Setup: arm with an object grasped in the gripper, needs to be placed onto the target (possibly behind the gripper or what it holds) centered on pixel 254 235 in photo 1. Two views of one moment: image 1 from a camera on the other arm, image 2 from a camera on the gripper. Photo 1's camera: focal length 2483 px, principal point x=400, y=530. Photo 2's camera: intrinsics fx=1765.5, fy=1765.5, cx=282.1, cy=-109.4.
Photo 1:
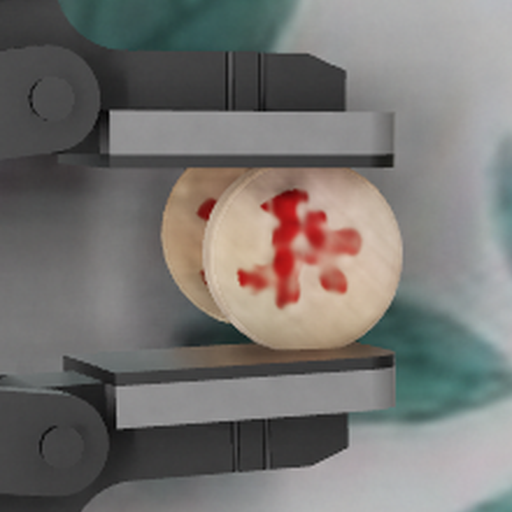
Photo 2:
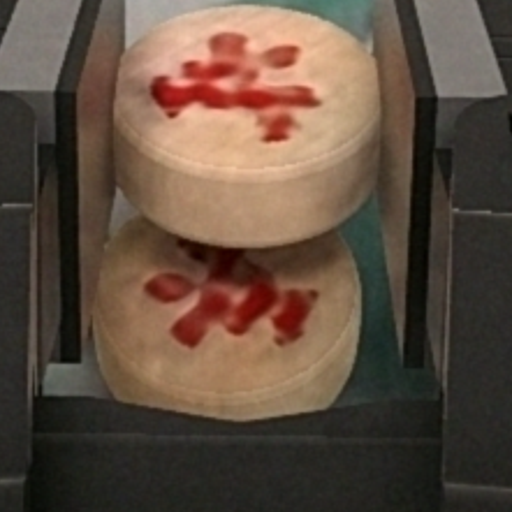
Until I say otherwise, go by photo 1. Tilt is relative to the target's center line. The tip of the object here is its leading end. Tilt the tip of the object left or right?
Right
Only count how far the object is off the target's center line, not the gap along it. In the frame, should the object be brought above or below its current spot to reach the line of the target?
Above
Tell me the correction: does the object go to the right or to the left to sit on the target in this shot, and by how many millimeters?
To the left, 5.6 millimeters
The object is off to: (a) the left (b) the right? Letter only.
b
